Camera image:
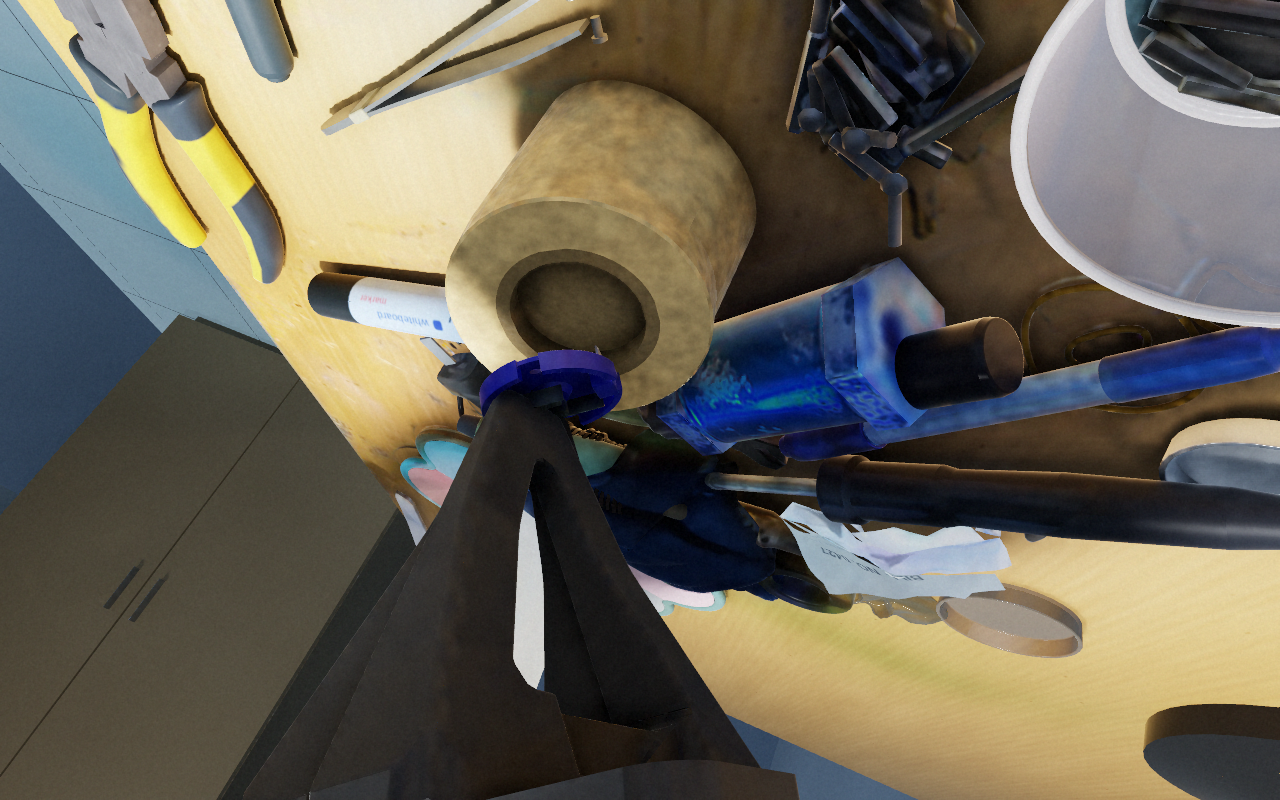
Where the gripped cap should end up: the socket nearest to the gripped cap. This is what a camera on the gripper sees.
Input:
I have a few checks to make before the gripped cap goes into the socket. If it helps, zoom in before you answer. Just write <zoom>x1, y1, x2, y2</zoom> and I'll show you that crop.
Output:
<zoom>420, 200, 680, 460</zoom>
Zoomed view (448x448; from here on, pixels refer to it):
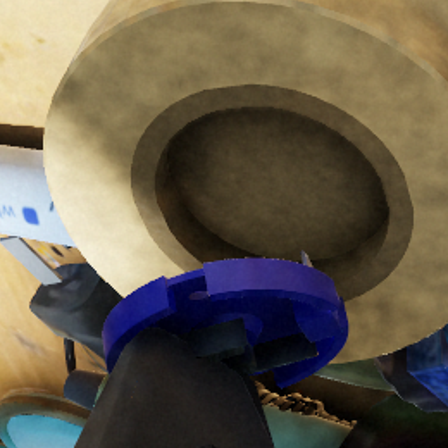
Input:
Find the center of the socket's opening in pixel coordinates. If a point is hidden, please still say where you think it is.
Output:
(271, 205)
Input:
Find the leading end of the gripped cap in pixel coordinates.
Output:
(217, 283)
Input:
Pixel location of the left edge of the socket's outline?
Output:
(156, 167)
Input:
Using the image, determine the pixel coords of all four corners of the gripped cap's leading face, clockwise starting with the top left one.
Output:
(122, 303), (303, 249), (312, 263), (134, 316)
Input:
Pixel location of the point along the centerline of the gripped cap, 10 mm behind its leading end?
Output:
(231, 361)
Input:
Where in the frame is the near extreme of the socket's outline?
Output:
(301, 114)
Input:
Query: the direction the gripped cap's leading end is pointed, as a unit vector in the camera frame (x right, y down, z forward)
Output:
[-0.21, -0.88, 0.43]
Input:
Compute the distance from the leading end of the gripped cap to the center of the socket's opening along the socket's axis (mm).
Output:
17
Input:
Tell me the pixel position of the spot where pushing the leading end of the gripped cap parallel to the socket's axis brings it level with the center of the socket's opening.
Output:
(249, 188)
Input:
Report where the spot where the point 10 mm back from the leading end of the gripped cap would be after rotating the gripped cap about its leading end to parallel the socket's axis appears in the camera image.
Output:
(196, 345)
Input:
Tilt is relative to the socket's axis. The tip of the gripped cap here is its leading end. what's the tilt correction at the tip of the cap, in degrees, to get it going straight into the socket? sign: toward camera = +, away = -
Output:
-12°
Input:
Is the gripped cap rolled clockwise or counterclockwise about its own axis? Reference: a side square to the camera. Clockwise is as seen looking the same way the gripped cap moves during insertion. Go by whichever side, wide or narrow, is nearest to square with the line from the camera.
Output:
Counterclockwise
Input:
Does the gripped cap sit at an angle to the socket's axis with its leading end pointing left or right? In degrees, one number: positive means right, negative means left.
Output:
-24
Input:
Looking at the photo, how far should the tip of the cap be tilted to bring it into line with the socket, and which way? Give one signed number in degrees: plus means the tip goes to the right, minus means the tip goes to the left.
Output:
24°
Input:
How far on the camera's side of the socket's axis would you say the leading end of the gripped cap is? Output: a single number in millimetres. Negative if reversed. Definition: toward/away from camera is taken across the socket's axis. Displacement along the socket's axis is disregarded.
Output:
2
